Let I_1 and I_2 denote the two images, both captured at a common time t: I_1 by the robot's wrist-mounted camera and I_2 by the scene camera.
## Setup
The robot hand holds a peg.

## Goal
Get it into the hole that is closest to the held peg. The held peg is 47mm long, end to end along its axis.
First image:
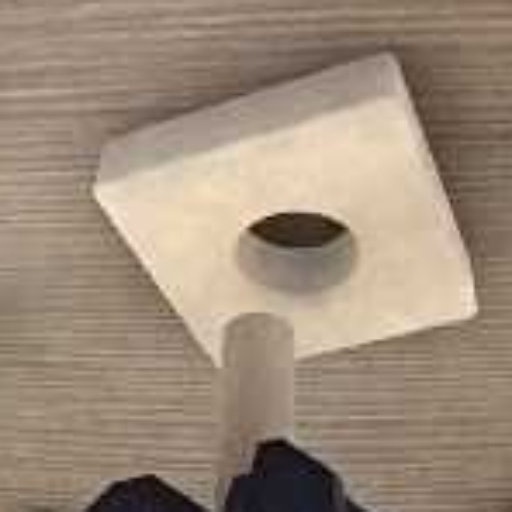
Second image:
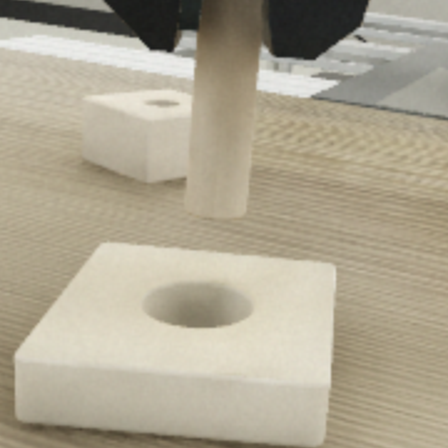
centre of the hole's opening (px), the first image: [297, 258]
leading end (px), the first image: [258, 330]
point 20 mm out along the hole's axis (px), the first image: [296, 372]
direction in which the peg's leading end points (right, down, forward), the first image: [0.00, -0.70, 0.72]
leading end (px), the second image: [215, 213]
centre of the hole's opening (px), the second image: [197, 301]
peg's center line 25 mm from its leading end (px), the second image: [228, 39]
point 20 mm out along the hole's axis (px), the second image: [204, 180]
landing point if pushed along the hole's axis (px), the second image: [208, 320]
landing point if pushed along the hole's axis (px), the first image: [262, 233]

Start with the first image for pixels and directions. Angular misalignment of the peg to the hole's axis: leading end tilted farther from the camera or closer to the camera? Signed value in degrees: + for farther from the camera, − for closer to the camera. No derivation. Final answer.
-4

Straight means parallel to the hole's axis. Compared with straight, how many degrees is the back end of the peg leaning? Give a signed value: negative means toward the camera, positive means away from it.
+4°

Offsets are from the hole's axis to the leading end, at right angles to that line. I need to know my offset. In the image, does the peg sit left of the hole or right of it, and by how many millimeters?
Left of it, 5 mm

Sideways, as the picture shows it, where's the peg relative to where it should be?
Too far left

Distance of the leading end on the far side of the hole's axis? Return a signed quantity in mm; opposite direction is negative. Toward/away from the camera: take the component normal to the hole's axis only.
-5
